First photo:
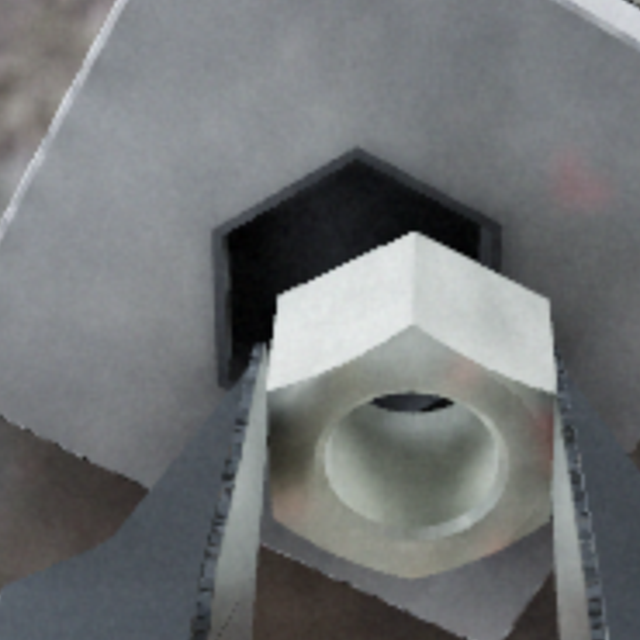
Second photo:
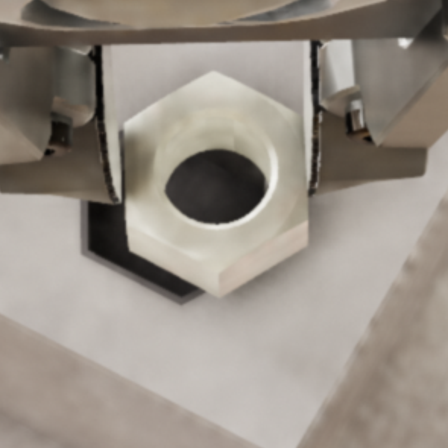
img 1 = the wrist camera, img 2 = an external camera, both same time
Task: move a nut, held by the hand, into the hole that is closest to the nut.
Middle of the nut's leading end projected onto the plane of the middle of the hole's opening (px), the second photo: (215, 218)
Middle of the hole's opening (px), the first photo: (357, 306)
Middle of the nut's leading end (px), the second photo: (217, 201)
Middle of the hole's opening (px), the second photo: (179, 202)
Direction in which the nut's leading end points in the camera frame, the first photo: [-0.03, -0.55, 0.83]
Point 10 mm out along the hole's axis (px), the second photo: (182, 160)
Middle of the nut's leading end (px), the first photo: (412, 349)
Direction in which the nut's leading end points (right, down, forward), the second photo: [-0.02, 0.29, 0.96]
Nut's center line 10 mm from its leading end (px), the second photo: (216, 178)

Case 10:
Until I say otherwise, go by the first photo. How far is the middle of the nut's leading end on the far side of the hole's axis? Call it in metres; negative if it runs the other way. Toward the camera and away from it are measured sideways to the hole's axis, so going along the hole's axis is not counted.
0.0024

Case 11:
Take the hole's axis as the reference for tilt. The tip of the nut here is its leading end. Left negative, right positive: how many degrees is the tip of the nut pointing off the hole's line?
5°
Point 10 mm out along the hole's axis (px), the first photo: (361, 357)

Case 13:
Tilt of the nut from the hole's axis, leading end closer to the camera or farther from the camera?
Closer

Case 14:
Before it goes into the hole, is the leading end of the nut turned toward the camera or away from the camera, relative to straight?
toward
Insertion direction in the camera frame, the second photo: [-0.08, 0.49, 0.87]
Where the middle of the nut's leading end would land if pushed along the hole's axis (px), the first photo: (409, 329)
